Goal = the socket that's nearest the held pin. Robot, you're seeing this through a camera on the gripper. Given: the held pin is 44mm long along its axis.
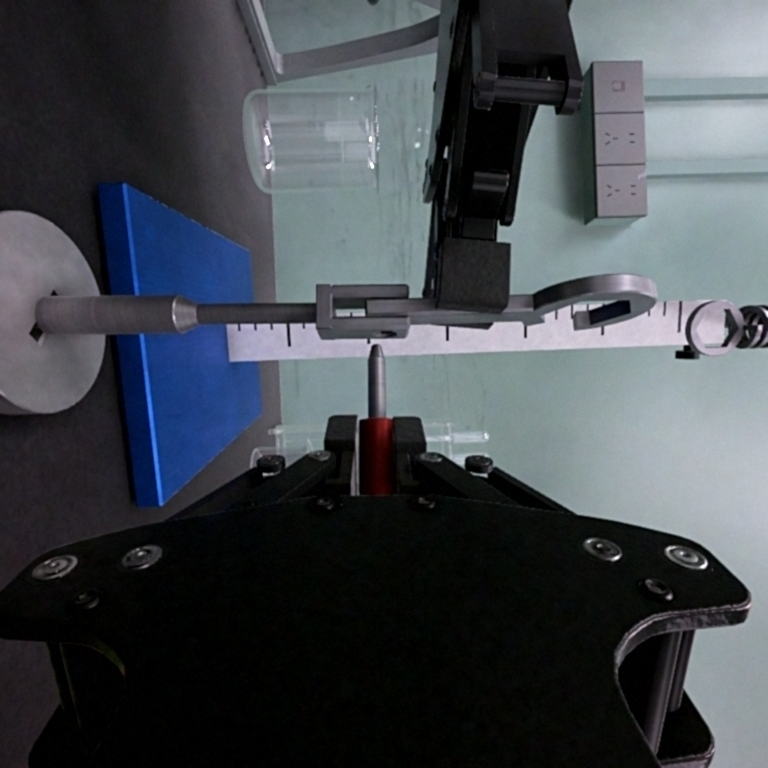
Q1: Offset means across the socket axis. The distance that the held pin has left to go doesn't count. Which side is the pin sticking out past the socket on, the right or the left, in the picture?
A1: left
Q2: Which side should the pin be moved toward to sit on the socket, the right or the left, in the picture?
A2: right
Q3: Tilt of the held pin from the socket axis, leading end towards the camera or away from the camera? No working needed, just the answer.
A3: away
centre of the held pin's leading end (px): [376, 344]
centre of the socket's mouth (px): [384, 333]
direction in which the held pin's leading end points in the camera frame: [-0.02, -0.97, 0.24]
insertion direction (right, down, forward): [-0.01, -0.98, 0.18]
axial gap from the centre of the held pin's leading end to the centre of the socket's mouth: 3 mm
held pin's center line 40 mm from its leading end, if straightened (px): [377, 488]
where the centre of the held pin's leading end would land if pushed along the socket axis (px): [376, 333]
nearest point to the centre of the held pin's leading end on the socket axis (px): [385, 344]
